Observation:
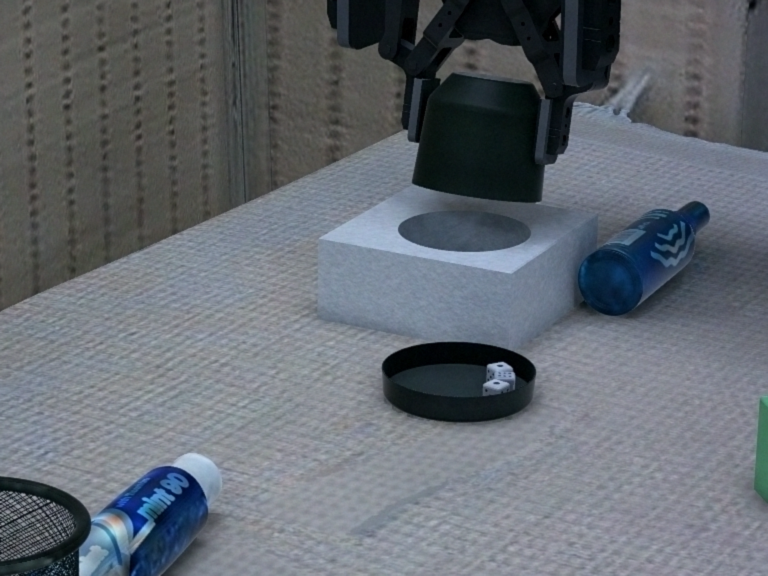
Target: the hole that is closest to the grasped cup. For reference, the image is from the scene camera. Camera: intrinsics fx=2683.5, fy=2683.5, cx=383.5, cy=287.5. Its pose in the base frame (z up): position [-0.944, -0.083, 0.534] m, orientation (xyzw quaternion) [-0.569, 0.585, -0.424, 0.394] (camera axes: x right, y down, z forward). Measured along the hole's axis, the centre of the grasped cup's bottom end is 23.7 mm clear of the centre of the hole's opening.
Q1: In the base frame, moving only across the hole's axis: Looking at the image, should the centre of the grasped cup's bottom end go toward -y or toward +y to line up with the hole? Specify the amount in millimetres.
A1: 6 mm +y

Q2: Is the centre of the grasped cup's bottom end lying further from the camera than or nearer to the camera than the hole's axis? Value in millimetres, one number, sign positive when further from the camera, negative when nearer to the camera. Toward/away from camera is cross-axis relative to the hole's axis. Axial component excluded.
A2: 2

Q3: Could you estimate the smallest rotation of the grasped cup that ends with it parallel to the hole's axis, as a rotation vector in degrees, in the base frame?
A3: [-7, -11, 0]

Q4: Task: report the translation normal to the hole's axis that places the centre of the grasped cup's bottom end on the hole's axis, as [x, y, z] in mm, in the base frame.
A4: [-1.0, 6.4, 0.0]

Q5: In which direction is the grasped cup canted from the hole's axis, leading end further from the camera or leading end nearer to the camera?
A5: Nearer

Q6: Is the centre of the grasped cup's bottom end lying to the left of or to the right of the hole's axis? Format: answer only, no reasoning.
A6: Right

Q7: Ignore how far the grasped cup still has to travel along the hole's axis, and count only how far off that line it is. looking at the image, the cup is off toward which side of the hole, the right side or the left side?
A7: the right side

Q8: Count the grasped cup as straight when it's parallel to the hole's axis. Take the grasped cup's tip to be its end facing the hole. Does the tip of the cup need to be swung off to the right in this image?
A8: Yes.

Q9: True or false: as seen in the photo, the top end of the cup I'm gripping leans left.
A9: False

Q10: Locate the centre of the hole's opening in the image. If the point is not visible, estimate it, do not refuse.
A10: [464, 230]

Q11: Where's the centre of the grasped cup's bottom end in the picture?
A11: [476, 191]

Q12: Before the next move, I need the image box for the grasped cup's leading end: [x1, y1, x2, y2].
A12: [411, 180, 541, 202]

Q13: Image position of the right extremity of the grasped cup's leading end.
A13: [541, 200]

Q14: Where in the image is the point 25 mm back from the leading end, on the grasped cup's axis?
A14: [482, 148]

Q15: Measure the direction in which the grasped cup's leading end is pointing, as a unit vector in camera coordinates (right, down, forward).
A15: [-0.14, 0.98, 0.14]

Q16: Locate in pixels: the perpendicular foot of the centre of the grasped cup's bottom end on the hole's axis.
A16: [465, 191]

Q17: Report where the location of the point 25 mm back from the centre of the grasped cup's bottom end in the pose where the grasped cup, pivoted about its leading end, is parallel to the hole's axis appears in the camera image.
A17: [478, 149]

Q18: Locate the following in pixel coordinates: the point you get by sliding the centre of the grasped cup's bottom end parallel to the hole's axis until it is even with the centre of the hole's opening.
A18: [475, 230]
